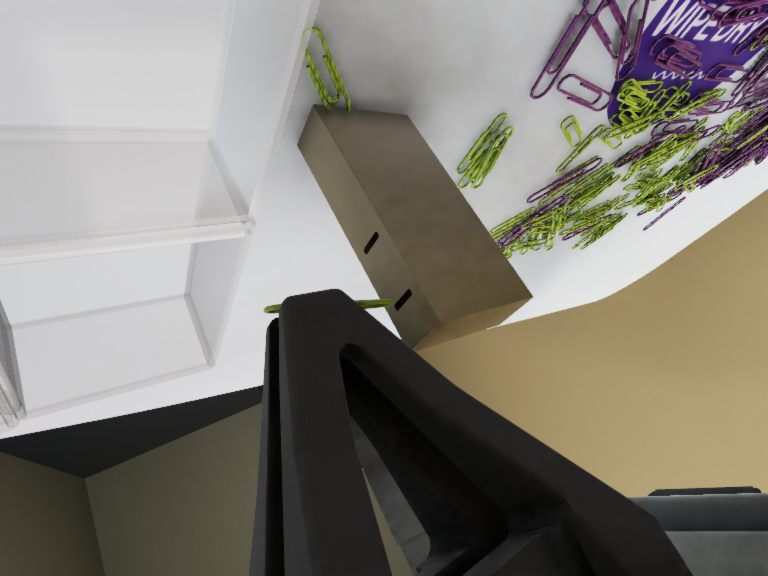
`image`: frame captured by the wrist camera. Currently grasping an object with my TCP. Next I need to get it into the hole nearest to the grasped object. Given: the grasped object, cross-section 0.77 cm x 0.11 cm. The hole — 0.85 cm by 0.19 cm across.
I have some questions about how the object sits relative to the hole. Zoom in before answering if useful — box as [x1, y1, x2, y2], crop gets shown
[360, 260, 460, 360]
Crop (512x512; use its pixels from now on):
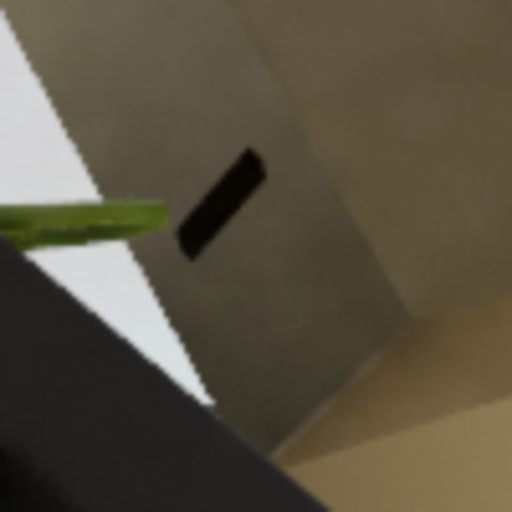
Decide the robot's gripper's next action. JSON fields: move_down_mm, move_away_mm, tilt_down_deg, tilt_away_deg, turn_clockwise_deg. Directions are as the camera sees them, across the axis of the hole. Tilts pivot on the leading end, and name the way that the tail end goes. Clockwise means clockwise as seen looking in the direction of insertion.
{"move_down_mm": -0.1, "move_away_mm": 0.2, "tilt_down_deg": 8, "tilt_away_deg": -3, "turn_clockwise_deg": -22}
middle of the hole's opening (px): (219, 204)
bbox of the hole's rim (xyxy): [175, 148, 266, 259]
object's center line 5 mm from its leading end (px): (70, 225)
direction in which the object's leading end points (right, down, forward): [0.82, -0.02, 0.57]
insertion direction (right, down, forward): [0.78, -0.15, 0.61]
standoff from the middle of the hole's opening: 4 mm
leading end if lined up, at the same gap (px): (153, 219)
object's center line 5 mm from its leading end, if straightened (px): (75, 238)
